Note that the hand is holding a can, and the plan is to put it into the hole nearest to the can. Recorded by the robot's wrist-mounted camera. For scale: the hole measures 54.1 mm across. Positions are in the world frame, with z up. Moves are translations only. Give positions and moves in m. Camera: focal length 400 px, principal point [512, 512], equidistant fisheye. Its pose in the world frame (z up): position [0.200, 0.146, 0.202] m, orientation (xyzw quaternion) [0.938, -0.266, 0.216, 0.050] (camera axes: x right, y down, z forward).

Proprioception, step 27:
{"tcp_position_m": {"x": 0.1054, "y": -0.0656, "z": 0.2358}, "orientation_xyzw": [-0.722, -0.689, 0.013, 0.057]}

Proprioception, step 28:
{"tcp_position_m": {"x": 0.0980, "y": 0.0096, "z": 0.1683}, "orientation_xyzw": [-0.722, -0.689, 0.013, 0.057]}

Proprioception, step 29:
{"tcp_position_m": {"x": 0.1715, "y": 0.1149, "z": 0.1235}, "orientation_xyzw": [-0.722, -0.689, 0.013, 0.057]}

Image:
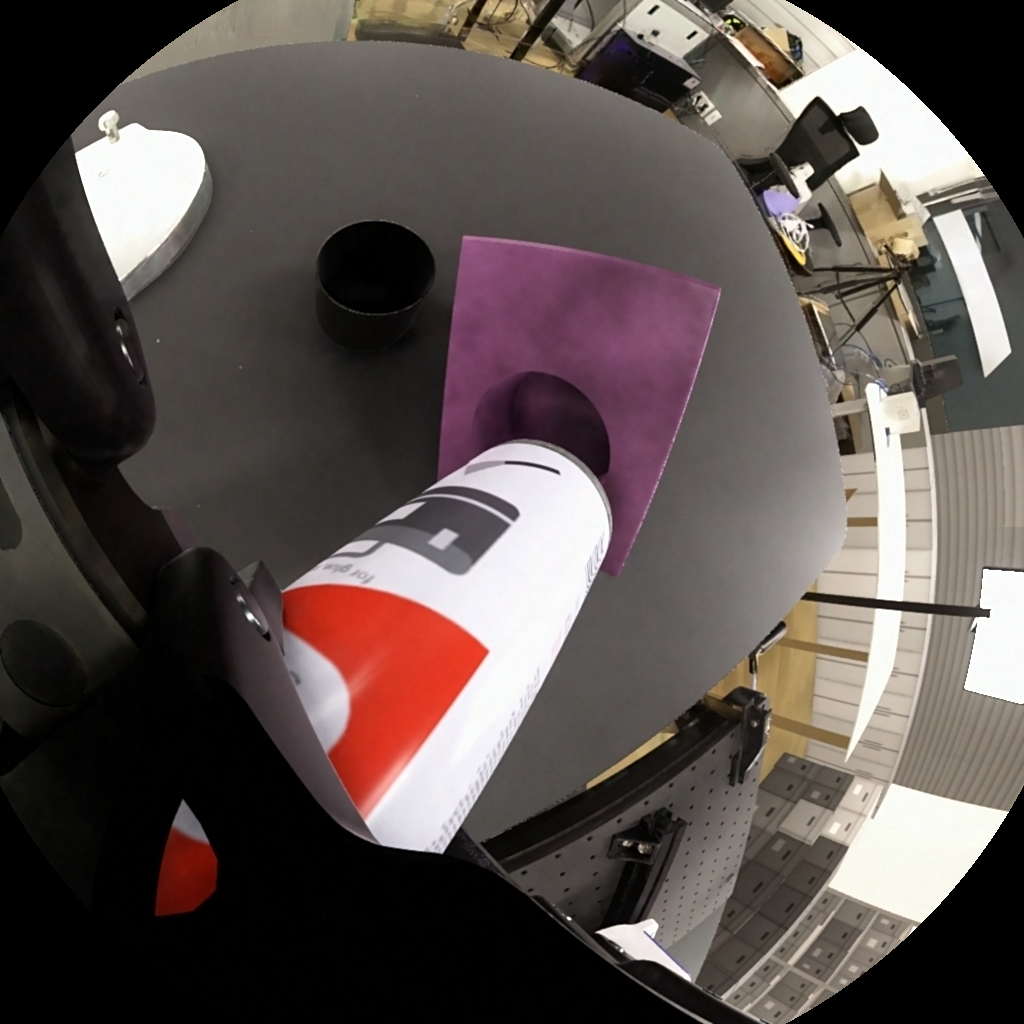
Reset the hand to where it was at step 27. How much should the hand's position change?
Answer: {"x": -0.0661, "y": -0.1805, "z": 0.1123}
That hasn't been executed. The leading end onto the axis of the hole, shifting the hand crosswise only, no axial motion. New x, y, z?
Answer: {"x": 0.1724, "y": 0.1331, "z": 0.1251}
